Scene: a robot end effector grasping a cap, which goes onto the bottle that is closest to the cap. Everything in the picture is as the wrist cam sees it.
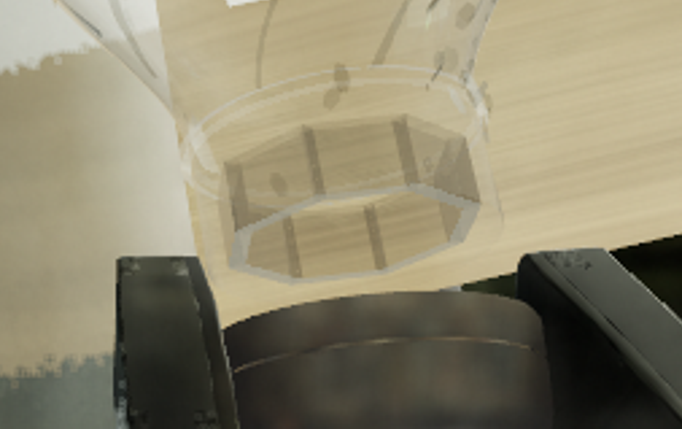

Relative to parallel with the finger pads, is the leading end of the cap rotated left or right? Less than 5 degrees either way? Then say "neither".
neither
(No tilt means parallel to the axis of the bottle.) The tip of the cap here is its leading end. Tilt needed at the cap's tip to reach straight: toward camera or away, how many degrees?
Away, 5°
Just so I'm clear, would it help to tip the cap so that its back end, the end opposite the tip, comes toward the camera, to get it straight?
Yes
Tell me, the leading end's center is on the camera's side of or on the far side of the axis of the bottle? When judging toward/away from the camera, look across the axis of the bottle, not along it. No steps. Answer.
Far side
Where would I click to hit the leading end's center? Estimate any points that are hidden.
(371, 332)
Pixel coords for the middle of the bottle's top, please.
(352, 237)
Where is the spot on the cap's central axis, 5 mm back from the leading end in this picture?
(379, 395)
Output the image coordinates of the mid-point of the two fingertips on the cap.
(356, 359)
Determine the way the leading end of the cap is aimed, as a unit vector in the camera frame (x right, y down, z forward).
[-0.06, -0.90, 0.43]
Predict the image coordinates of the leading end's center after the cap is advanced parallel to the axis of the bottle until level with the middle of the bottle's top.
(353, 244)
